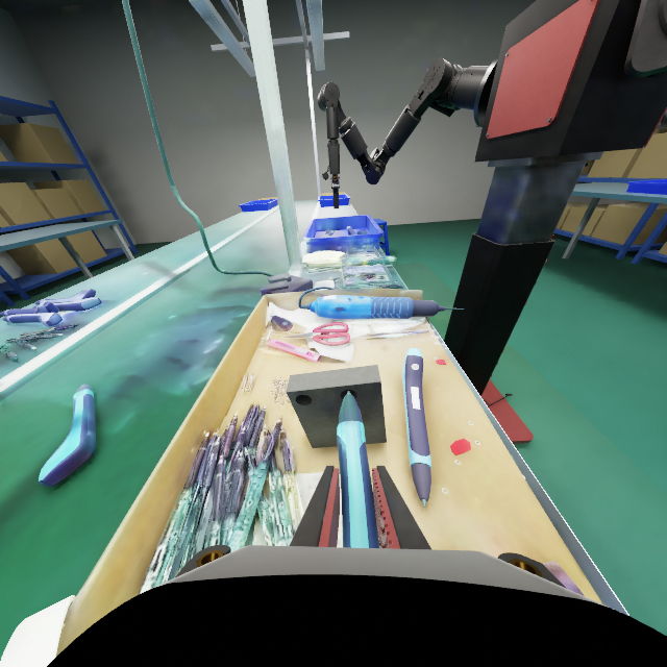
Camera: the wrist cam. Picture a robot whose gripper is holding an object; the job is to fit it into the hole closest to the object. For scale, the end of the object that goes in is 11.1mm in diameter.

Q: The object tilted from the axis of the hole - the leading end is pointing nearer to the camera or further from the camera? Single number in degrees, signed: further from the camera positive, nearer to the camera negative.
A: -4
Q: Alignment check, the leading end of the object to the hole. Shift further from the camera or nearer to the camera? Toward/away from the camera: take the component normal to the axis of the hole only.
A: Further
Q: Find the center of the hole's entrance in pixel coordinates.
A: (348, 395)
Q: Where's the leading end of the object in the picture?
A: (348, 391)
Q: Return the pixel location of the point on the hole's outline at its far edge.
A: (349, 400)
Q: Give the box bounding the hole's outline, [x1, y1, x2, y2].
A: [340, 389, 357, 400]
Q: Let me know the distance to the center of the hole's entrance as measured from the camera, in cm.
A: 20.2 cm
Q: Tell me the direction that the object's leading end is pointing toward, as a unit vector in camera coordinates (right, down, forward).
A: [0.02, -0.64, 0.77]
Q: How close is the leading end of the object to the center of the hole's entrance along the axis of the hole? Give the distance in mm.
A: 4 mm
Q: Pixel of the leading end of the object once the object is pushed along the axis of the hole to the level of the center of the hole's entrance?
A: (348, 387)
